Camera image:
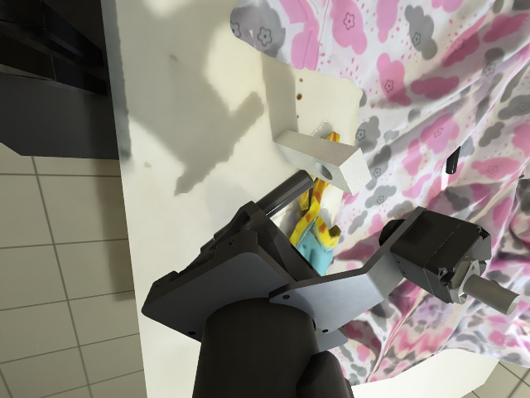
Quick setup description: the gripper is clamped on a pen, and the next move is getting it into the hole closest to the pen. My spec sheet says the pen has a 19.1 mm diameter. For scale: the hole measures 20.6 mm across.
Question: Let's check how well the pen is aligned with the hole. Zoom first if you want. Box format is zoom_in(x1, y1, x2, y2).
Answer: zoom_in(250, 110, 360, 220)
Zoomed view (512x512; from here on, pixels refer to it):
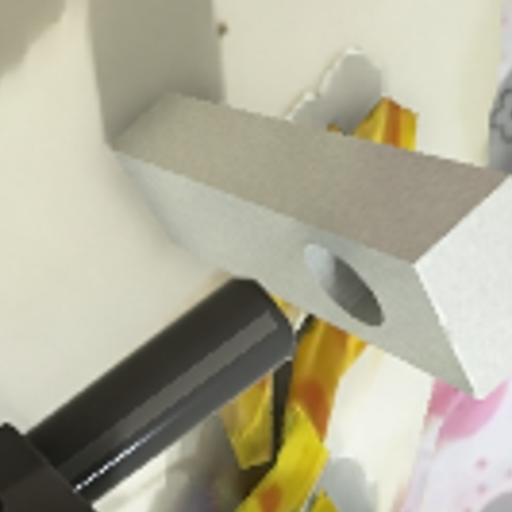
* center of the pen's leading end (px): (273, 307)
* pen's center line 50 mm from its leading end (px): (65, 463)
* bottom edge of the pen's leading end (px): (300, 342)
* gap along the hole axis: 12.7 mm
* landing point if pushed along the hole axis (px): (322, 262)
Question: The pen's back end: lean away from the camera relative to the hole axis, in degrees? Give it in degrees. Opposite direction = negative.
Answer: 8
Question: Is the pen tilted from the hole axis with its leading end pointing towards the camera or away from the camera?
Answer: towards
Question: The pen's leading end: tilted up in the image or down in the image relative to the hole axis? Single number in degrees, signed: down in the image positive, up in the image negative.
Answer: 6
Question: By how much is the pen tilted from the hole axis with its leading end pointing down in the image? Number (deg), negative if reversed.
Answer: 6
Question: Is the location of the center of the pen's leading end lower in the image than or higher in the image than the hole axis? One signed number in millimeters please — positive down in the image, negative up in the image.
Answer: -5.9
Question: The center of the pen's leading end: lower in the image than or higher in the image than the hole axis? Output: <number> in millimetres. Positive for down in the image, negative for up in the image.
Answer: -5.9
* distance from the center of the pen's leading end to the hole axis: 6.0 mm
